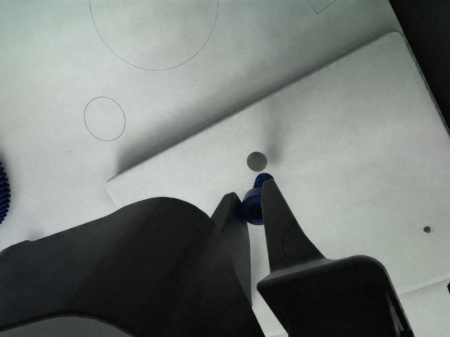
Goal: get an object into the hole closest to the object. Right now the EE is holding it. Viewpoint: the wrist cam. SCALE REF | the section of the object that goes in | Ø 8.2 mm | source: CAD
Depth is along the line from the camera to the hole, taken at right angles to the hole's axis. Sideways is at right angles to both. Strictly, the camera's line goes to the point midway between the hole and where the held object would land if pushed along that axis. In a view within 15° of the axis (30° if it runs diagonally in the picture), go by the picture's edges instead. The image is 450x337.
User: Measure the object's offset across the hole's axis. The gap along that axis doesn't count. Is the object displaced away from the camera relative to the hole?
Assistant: Yes
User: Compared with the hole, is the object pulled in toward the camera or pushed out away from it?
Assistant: Pushed out
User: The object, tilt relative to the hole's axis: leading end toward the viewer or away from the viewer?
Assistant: toward
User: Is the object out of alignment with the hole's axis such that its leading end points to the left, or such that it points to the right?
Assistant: left
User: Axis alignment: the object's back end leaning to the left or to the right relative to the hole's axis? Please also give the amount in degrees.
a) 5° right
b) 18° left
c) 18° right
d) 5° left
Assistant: a
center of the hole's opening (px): (256, 161)
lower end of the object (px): (265, 181)
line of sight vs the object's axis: 24°
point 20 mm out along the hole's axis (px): (247, 175)
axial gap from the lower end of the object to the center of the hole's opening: 8 mm
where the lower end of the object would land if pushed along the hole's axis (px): (268, 175)
